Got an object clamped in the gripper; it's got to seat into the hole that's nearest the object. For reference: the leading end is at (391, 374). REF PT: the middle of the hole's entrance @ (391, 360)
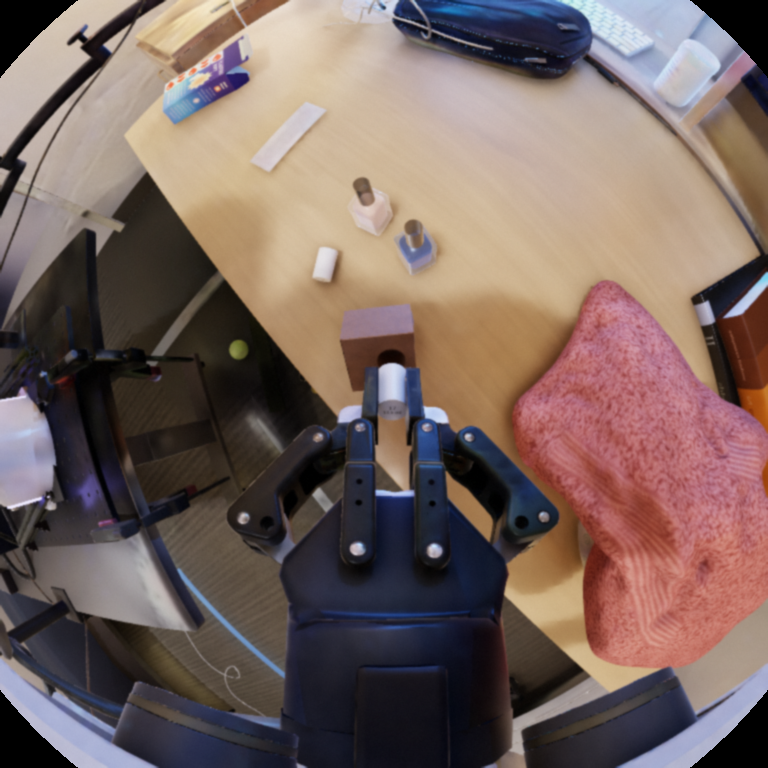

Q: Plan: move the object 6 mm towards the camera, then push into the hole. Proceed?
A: No. That move goes the wrong way. Move the object 6 mm away from the camera. Then slide it straight in.
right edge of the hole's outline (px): (405, 360)
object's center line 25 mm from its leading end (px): (392, 407)
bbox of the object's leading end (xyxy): [376, 362, 406, 384]
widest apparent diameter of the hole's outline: 29 px
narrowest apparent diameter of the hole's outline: 22 px
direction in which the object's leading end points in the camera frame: [0.01, -0.70, 0.71]
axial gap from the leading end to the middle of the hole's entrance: 19 mm
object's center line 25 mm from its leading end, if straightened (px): (393, 406)
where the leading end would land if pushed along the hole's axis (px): (391, 353)
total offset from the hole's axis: 6 mm
